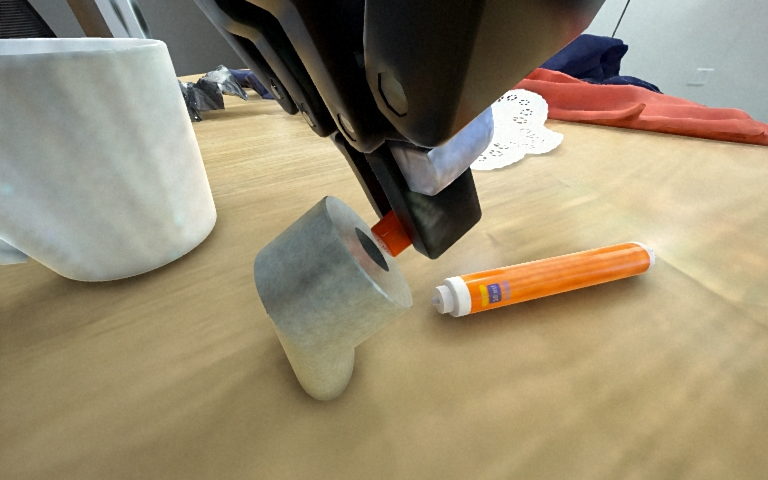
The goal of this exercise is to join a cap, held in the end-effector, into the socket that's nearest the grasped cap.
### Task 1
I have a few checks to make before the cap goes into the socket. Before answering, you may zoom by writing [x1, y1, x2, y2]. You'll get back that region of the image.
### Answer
[340, 200, 440, 300]
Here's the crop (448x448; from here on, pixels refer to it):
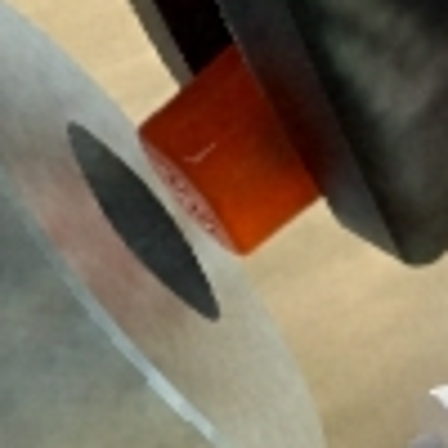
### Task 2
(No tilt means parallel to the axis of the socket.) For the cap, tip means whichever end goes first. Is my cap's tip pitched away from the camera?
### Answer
No.
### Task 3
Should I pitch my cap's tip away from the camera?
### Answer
Yes.
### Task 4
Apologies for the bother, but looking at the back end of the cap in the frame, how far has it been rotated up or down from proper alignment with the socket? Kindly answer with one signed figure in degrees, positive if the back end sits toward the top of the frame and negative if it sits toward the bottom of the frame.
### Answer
+2°
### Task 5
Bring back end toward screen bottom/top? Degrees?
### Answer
Toward screen bottom, 2°
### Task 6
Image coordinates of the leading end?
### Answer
[186, 197]
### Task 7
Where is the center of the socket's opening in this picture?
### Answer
[144, 220]
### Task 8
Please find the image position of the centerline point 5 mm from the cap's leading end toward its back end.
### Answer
[241, 151]
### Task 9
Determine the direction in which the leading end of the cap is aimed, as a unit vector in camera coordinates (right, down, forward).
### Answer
[-0.76, 0.63, -0.17]
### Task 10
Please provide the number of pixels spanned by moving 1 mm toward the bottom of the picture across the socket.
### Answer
14.7
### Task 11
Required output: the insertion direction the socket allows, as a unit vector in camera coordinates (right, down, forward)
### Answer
[-0.79, 0.60, 0.16]
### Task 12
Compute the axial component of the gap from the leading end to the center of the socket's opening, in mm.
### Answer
3
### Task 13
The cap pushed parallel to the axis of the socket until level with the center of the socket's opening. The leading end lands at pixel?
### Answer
[149, 224]
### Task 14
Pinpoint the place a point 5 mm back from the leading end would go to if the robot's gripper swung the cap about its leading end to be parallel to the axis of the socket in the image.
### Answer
[244, 152]
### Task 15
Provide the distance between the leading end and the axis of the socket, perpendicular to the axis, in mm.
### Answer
1
